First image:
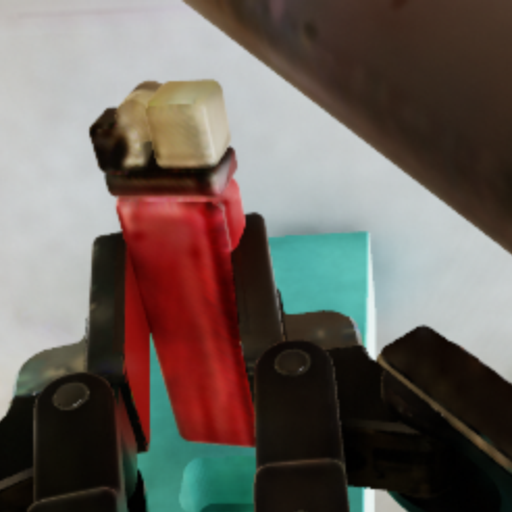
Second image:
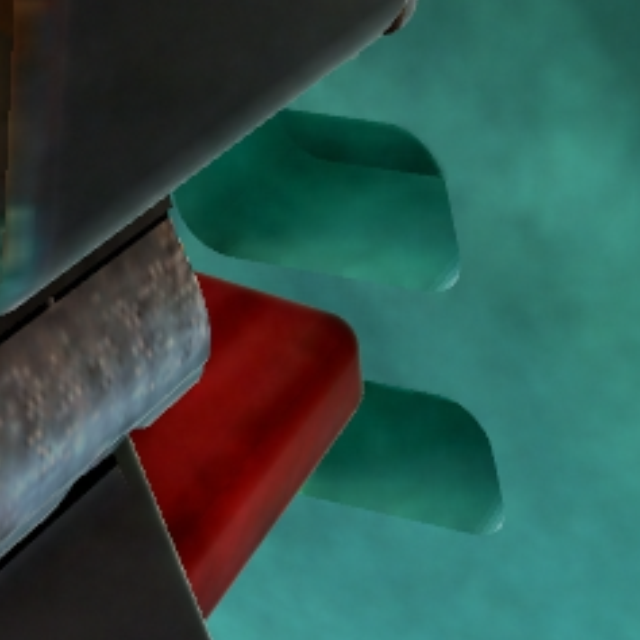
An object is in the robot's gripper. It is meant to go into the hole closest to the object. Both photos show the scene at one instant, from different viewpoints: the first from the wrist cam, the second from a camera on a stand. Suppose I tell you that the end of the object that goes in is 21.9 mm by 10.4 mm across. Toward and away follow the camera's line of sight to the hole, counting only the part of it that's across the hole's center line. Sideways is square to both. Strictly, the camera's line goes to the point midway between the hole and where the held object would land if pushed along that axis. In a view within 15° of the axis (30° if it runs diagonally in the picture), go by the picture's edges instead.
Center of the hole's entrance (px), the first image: (243, 484)
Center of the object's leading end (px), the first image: (230, 434)
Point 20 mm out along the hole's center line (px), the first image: (228, 419)
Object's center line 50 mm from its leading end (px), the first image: (182, 233)
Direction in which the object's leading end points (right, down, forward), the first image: [0.16, 0.80, 0.58]
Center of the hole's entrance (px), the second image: (304, 193)
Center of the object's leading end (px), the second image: (251, 316)
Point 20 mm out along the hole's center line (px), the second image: (159, 339)
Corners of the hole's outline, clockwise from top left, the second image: (143, 89), (437, 128), (466, 298), (187, 249)
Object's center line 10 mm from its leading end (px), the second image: (181, 404)
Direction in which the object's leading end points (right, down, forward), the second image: [0.33, -0.55, 0.77]
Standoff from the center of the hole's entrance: 11.5 mm
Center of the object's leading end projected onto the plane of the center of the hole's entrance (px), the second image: (327, 233)
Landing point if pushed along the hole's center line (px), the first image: (238, 471)

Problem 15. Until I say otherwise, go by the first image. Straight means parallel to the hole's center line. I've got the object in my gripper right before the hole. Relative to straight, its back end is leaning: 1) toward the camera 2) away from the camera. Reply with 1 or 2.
2

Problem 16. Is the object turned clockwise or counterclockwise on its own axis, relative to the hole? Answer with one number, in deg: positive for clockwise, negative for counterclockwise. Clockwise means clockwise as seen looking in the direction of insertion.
+10

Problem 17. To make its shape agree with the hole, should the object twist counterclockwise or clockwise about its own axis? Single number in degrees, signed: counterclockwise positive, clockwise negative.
+10

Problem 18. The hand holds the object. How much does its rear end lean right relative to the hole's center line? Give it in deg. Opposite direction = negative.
-1

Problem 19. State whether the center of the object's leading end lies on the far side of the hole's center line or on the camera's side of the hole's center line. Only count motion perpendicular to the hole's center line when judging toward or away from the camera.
Far side

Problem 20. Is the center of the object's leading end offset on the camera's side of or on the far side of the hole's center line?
Far side

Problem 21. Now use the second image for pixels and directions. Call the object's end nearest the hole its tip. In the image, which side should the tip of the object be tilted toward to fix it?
Right

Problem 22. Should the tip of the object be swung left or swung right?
It should be swung right.
